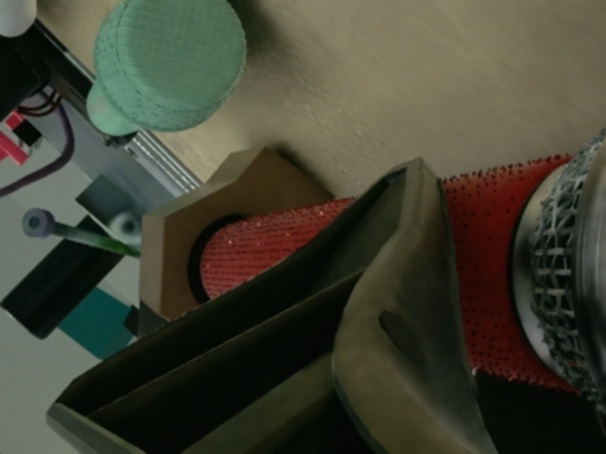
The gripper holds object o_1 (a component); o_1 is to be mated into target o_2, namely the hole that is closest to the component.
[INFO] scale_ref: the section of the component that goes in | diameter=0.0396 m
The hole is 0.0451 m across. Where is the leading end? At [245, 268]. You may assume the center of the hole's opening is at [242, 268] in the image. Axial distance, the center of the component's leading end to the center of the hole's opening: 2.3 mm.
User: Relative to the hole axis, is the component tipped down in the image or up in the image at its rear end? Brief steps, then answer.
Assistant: Leading end at [245, 268]
50 mm back along its center line: [291, 268]
If it were straight, that would be at [290, 282]
The difference has a component of 12.9 px up in the image
At about 2.99 px/mm, that's 12.9 / 2.99 = 4.3 mm
Its rear end leans asin(4.3 / 50) = 5° that way, so its leading end points down in the image
Answer: Up
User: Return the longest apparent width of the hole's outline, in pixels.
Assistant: 111
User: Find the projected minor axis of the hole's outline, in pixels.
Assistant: 105
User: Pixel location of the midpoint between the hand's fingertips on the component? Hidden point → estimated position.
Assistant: [508, 241]
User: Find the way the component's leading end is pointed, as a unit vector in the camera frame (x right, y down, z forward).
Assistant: [-0.38, 0.05, 0.92]
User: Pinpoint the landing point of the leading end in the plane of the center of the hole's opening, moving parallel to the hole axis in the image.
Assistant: [243, 267]
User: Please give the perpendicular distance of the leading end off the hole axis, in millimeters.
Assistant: 0.8
